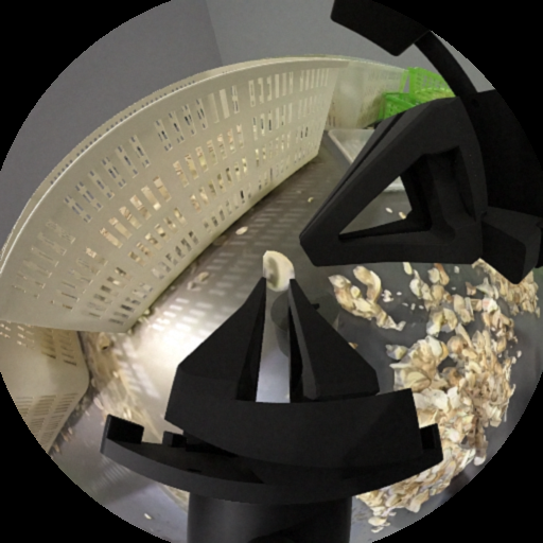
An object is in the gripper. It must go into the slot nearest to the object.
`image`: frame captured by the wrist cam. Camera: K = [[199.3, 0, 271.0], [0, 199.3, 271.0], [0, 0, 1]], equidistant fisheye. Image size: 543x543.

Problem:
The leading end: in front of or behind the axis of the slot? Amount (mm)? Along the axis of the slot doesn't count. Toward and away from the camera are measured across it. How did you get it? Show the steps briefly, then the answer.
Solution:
Leading end at (281, 290), slot at (304, 307)
Gap along the axis ≈ 23.4 mm
Pushed straight in, it lands at (285, 316)
Its miss has a component of 5.7 px toward the viewer
Scale that way ≈ 1.03 px/mm
Offset = 5.7 / 1.03 = 5.5 mm
Answer: In front, 5.5 mm
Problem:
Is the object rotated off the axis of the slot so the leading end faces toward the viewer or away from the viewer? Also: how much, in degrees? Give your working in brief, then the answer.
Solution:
Leading end at (281, 290)
30 mm back along its center line: (274, 253)
If it were straight, that would be at (273, 247)
The difference has a component of 5.0 px toward the viewer
At about 0.91 px/mm, that's 5.0 / 0.91 = 5.5 mm
Its back end leans asin(5.5 / 30) = 11° that way, so its leading end points away from the viewer
Answer: Away, 11°
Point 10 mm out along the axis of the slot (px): (303, 297)
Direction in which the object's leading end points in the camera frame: [0.14, 0.70, 0.70]
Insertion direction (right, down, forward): [0.16, 0.81, 0.56]
